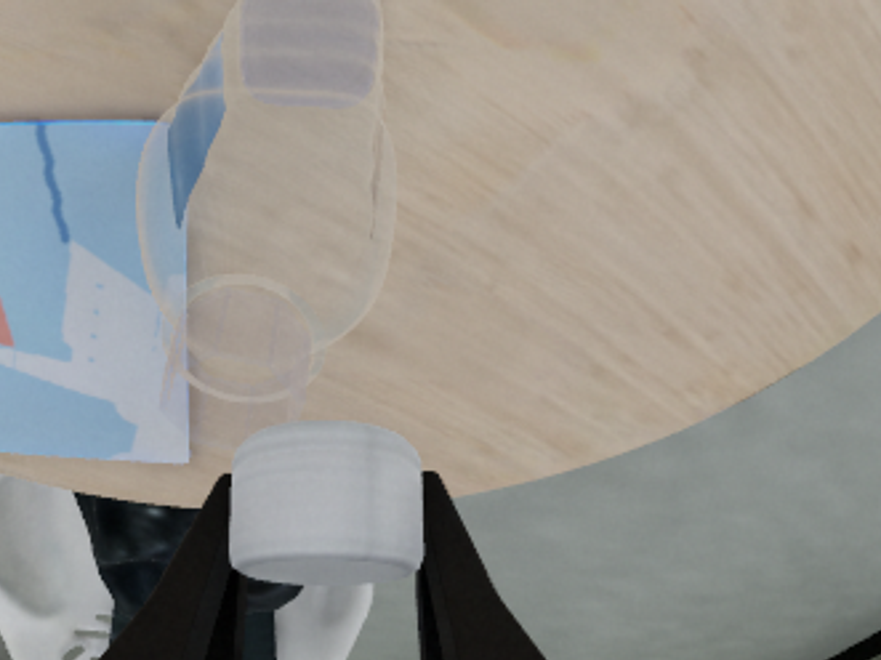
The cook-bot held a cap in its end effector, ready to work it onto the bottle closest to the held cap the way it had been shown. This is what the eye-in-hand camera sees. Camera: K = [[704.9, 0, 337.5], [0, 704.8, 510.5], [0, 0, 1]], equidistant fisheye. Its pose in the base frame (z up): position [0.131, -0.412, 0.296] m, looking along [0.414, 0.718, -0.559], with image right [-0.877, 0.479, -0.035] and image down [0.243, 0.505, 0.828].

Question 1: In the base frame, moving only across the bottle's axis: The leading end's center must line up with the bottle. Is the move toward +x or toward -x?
+x
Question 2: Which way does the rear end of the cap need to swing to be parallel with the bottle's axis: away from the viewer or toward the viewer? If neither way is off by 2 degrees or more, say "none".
Toward
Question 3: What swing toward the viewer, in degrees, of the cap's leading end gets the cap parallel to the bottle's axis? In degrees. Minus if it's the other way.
-19.6
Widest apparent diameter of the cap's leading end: 181 px
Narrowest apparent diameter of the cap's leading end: 59 px
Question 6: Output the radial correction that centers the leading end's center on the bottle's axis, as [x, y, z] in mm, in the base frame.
[14.0, -11.2, 0.0]
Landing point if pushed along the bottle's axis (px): [328, 418]
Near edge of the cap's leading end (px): [340, 416]
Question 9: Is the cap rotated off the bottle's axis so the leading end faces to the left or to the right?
Left
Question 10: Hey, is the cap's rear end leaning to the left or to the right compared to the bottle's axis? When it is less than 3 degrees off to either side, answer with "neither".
Right
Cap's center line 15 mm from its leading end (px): [326, 534]
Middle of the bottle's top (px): [230, 405]
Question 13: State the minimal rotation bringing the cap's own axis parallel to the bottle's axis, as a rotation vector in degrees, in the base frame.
[18, -8, 0]
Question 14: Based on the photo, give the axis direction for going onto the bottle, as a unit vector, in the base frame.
[0.00, 0.00, -1.00]
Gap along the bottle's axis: 7 mm
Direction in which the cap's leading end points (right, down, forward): [0.01, -0.97, 0.24]
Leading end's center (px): [327, 449]
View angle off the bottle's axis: 48.4 degrees
